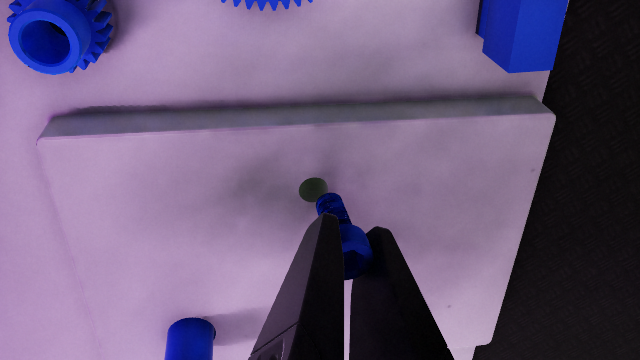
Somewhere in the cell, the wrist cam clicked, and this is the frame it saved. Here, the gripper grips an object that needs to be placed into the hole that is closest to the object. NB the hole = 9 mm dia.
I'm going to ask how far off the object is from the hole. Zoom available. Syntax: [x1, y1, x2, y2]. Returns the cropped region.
[250, 120, 400, 270]
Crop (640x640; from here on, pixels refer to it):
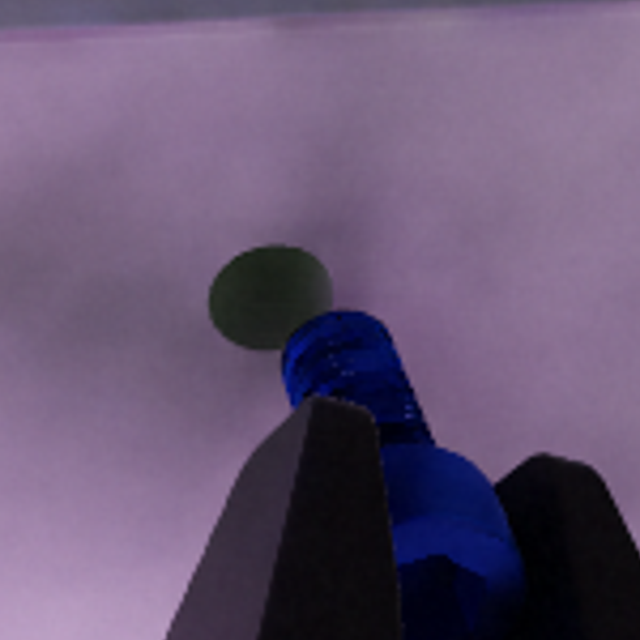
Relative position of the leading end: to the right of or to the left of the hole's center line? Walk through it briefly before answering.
Leading end at [336, 354], hole at [271, 299]
Gap along the axis ≈ 5.1 mm
Pushed straight in, it lands at [325, 314]
Its miss has a component of 48.1 px to the right
Scale that way ≈ 13.77 px/mm
Offset = 48.1 / 13.77 = 3.5 mm
Final answer: right
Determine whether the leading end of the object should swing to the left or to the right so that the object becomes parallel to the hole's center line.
right
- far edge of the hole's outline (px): [284, 348]
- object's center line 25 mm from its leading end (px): [407, 574]
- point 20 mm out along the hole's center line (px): [312, 470]
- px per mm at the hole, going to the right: 13.8
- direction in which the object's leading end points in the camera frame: [-0.16, -0.50, 0.85]
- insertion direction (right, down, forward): [-0.14, -0.54, 0.83]
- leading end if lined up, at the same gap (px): [281, 339]
